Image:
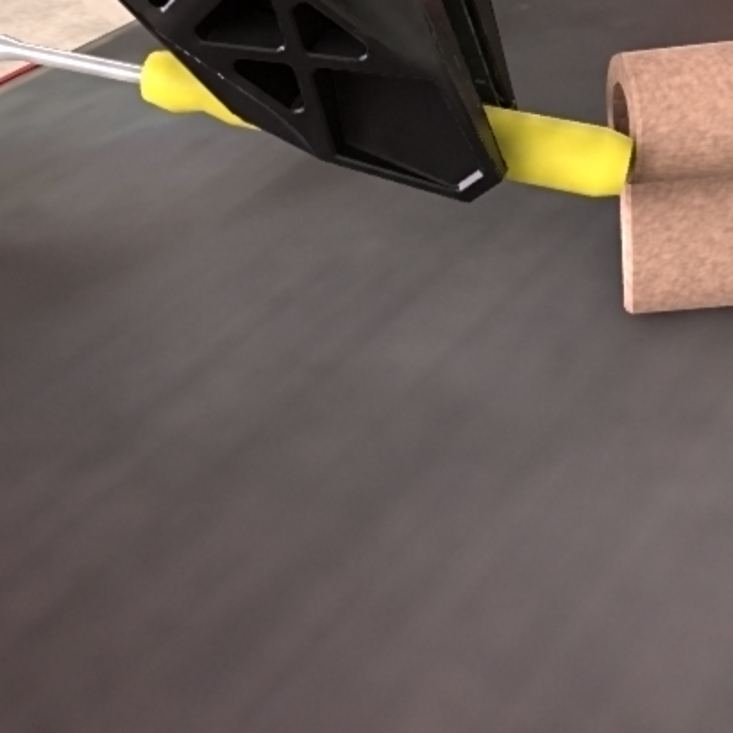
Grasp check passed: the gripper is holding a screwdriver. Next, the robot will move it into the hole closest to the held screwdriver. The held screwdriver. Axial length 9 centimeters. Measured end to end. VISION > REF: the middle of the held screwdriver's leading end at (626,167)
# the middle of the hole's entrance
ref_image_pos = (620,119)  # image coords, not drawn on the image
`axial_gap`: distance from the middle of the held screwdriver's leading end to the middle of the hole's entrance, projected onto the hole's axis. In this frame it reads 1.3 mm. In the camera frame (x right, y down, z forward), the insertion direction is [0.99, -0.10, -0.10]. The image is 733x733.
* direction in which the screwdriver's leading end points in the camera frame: [0.95, 0.20, -0.24]
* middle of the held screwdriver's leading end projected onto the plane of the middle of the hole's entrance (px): (638,165)
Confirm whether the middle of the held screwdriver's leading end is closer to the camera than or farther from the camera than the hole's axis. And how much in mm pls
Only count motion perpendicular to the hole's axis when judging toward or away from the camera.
7 mm closer
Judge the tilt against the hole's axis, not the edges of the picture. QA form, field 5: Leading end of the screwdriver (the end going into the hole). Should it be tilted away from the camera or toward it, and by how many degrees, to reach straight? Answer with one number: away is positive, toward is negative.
9°
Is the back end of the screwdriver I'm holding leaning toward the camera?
No.
